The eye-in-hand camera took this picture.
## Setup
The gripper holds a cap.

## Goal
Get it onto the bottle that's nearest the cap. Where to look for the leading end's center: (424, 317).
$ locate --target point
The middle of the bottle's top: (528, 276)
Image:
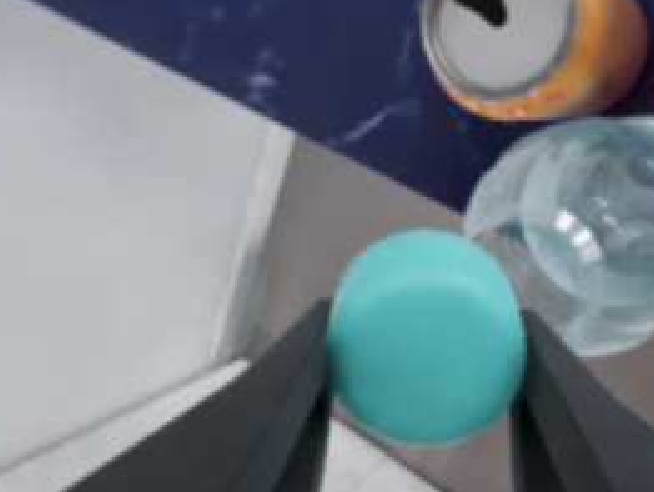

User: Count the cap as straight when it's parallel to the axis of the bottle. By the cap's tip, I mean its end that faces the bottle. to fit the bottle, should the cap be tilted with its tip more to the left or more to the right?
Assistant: right

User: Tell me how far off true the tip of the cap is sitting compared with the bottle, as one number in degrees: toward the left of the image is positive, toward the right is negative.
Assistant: 26°

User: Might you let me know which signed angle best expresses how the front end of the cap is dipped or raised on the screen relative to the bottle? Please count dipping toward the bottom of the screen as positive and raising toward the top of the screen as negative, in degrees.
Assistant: -7°

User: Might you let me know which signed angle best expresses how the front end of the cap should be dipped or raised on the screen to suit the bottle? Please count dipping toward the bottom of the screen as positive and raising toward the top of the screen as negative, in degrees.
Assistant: +7°
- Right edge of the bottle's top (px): (606, 285)
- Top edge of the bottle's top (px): (531, 201)
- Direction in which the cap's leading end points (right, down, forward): [0.02, -0.28, 0.96]
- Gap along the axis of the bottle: 35 mm
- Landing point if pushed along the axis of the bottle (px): (493, 273)
